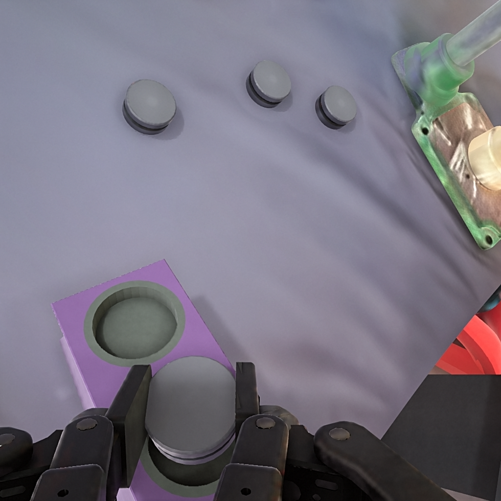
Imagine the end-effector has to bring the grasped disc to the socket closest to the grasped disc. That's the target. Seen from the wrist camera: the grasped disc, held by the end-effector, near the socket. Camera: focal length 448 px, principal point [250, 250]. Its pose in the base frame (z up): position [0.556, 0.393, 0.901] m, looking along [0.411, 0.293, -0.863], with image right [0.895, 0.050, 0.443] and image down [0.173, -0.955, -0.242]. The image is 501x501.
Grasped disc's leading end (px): [195, 416]
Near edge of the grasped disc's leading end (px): [191, 465]
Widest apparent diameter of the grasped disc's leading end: 95 px
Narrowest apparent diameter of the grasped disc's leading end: 88 px
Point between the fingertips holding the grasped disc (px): [194, 389]
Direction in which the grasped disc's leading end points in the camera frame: [-0.02, 0.63, 0.78]
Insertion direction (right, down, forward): [-0.12, 0.63, 0.77]
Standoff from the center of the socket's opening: 1.42 cm
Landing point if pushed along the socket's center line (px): [194, 428]

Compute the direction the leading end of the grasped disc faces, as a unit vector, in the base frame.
[0.41, -0.37, -0.83]

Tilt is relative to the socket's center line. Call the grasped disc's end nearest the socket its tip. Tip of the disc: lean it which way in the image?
Left

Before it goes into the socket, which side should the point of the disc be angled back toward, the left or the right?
It should be angled back toward the left.

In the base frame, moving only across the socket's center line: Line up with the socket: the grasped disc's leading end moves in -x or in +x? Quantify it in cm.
+x, 0.06 cm

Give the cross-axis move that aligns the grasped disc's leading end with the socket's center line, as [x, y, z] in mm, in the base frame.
[0.6, -1.4, 0.9]

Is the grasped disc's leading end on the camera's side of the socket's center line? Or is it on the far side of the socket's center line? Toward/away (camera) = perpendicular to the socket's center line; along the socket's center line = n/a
Far side
